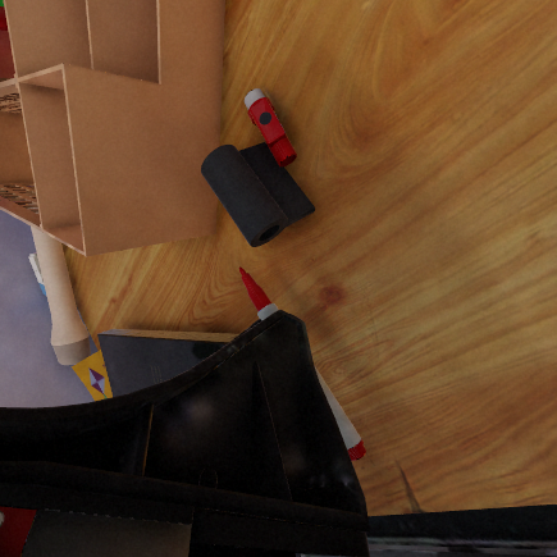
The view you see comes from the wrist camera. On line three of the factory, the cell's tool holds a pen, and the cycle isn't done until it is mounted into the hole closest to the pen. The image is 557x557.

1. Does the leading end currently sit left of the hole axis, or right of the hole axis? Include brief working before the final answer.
Leading end at [239, 267], hole at [269, 233]
Gap along the axis ≈ 6.1 mm
Pushed straight in, it lands at [233, 257]
Its miss has a component of 43.4 px left
Scale that way ≈ 2.05 px/mm
Offset = 43.4 / 2.05 = 21.2 mm
=> left
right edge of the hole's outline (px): [279, 226]
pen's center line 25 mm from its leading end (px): [266, 310]
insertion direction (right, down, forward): [-0.52, -0.82, 0.24]
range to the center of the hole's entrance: 16.4 cm
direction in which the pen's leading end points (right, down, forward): [-0.50, -0.82, 0.27]
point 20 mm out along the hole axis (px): [292, 266]
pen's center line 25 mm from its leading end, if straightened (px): [267, 309]
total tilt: 2°
